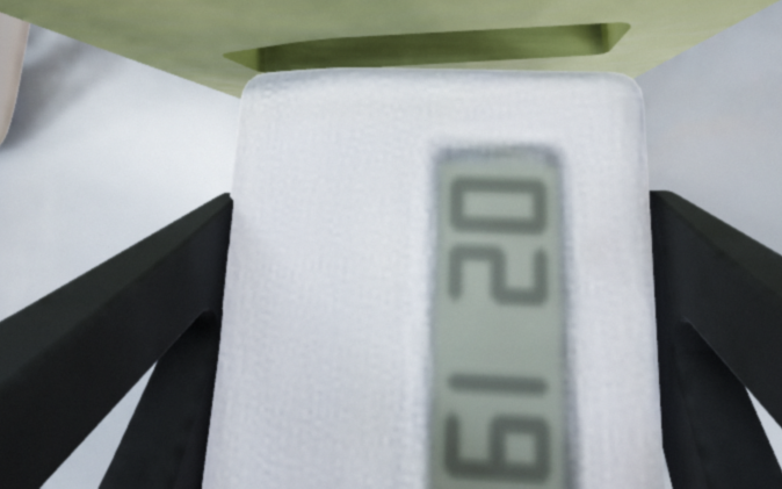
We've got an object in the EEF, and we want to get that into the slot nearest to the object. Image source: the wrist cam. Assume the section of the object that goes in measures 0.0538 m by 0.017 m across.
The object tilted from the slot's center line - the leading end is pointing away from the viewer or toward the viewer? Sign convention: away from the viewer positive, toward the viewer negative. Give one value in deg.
+5

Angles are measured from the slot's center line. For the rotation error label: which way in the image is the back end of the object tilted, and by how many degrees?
Left, 4°

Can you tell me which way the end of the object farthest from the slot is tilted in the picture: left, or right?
Left

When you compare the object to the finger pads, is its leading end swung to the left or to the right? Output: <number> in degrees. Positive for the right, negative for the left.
0

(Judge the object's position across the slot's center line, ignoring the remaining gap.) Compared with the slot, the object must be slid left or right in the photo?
Left

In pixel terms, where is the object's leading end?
(437, 81)

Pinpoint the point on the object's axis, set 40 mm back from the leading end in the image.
(429, 391)

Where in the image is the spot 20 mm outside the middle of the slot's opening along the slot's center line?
(429, 194)

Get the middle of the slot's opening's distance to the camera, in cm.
7.4 cm

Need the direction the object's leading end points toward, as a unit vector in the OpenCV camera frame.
[0.04, -0.98, 0.20]

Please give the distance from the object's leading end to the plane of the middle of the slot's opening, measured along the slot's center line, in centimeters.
0.43 cm

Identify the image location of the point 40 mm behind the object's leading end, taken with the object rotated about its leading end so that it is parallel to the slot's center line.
(451, 381)

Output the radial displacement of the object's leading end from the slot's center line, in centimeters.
0.19 cm
